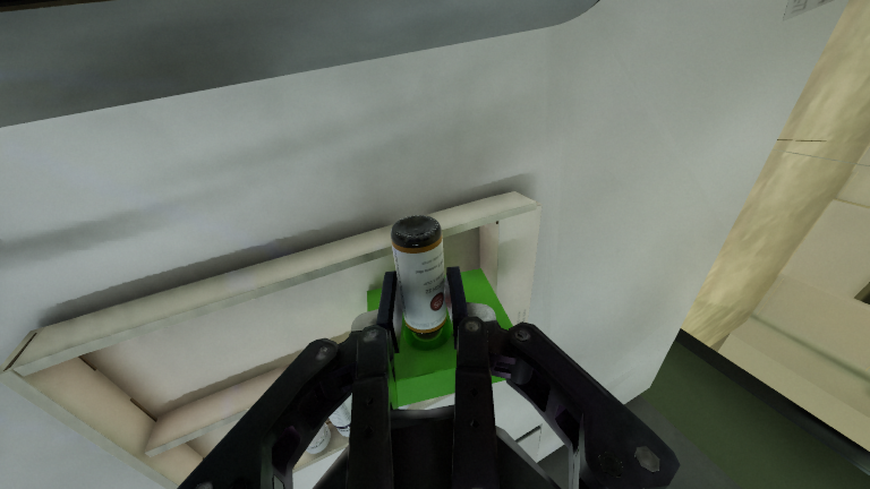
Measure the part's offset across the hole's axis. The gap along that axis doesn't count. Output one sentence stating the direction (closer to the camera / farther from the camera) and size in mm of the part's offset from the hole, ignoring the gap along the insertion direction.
The part is 2 mm closer to the camera.

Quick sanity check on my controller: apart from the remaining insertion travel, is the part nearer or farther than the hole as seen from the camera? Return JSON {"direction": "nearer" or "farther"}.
{"direction": "nearer"}

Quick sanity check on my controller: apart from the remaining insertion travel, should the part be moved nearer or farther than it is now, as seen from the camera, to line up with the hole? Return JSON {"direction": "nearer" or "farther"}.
{"direction": "farther"}
